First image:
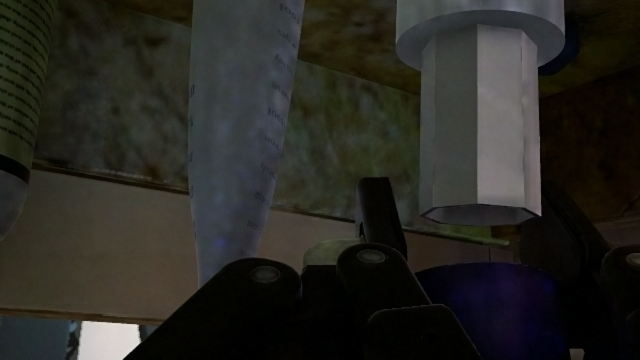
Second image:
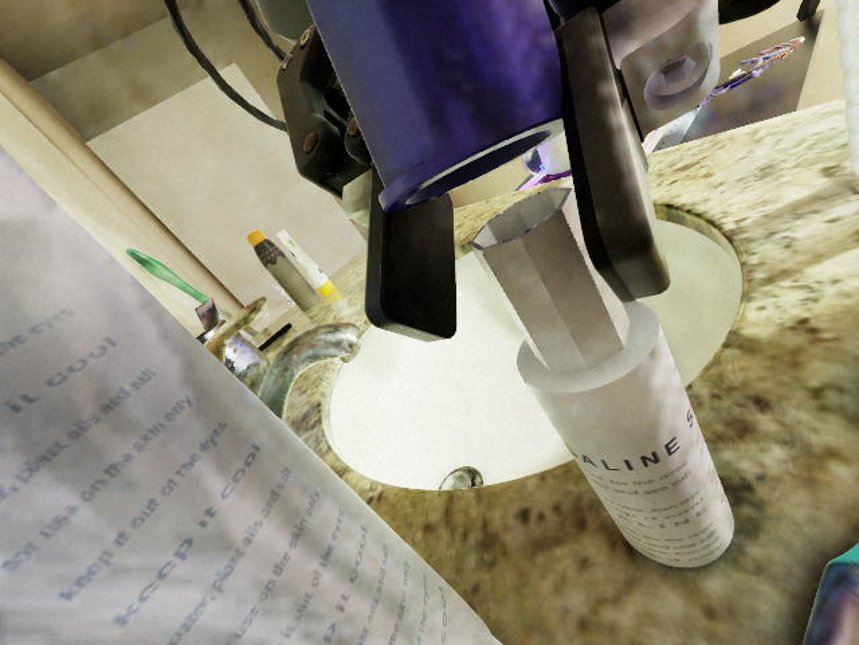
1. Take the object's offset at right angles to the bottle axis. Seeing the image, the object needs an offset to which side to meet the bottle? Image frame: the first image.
The right
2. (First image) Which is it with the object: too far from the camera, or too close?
Too far from the camera, 11 mm.
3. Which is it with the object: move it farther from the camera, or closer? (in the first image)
Move it closer to the camera, 11 mm.
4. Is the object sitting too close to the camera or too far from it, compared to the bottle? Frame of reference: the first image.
Too far
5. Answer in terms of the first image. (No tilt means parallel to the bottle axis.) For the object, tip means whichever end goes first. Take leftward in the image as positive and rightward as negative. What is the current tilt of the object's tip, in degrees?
5°
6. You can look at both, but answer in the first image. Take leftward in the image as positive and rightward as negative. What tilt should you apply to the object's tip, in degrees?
-5°
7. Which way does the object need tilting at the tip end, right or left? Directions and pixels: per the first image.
Right
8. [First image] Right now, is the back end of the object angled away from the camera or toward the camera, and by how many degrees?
Toward the camera, 14 degrees
